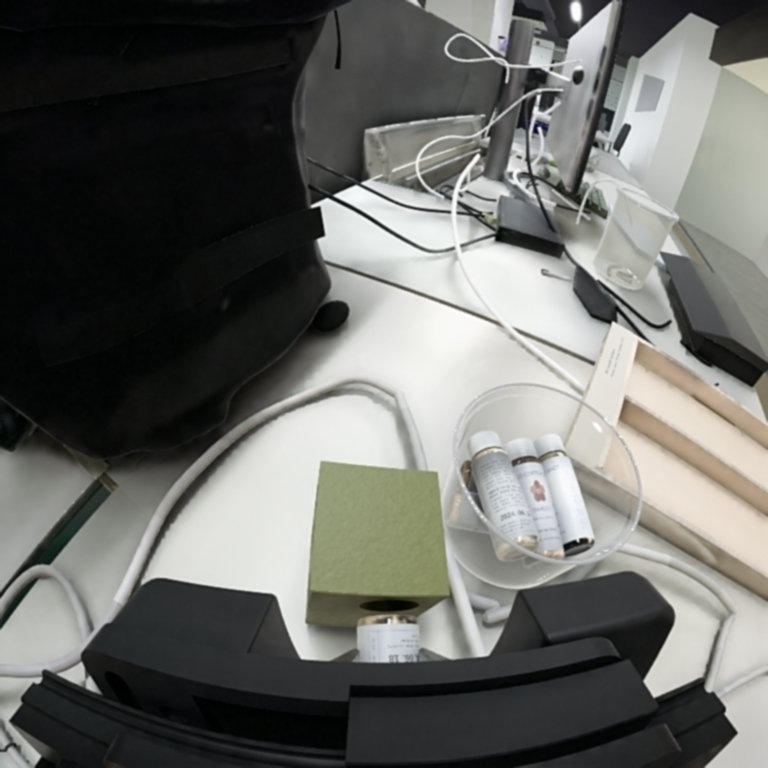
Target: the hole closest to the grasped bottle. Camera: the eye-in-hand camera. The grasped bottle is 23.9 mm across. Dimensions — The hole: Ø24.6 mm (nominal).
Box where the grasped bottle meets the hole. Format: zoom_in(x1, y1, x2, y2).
zoom_in(320, 550, 440, 670)
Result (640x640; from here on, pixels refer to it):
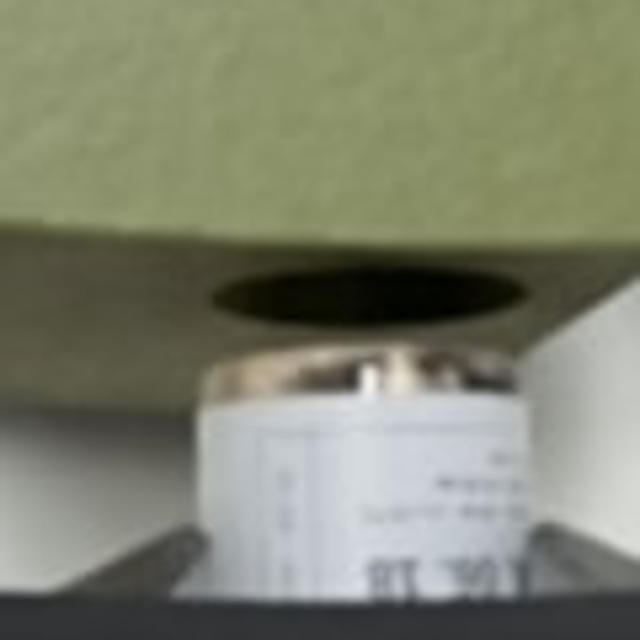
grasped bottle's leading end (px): (360, 363)
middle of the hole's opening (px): (369, 300)
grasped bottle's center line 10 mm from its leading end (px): (365, 491)
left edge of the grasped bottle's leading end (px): (202, 366)
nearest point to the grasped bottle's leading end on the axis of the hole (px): (370, 371)
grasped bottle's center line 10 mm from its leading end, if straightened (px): (363, 490)
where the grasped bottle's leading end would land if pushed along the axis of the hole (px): (359, 291)

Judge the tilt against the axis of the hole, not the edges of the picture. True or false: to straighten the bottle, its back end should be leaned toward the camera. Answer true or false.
true

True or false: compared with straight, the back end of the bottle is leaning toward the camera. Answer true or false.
false

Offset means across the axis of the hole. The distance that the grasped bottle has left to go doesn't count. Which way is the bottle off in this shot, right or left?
It's off to the left.

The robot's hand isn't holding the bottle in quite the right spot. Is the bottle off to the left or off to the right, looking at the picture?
It's off to the left.

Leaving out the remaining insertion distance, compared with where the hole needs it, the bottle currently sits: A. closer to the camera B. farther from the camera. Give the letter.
A

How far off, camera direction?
3.6 mm too close to the camera.
